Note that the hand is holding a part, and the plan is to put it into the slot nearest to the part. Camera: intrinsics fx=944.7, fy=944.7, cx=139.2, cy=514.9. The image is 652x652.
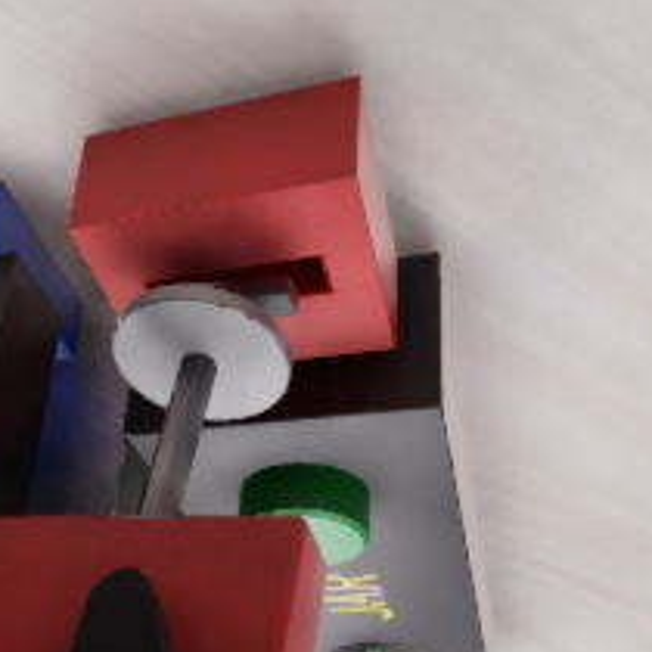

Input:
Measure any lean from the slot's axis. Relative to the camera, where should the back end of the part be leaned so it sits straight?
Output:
Away from the camera
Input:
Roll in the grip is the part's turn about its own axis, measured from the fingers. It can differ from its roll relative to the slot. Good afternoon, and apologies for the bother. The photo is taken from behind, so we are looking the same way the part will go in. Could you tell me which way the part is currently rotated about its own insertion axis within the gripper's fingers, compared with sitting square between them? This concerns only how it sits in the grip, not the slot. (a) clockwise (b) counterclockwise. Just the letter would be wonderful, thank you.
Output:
a
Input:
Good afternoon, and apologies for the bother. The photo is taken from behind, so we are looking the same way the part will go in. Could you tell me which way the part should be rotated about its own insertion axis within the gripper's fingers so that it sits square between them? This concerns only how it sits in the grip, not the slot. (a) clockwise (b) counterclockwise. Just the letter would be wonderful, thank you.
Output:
b
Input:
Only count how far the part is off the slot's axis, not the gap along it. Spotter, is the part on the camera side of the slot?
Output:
Yes
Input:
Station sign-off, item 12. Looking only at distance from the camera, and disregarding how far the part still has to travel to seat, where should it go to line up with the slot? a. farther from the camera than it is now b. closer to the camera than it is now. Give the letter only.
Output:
a
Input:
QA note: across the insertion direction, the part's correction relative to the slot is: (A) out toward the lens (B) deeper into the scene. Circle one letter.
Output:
B
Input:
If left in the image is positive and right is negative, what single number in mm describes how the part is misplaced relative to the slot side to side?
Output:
+2.6 mm
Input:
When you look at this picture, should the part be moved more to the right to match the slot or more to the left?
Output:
right
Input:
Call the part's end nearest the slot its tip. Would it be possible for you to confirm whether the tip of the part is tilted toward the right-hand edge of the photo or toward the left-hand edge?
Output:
It is tilted toward the right-hand edge.
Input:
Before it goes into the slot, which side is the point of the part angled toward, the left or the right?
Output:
It's angled toward the right.
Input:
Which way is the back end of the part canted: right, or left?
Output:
It's canted left.
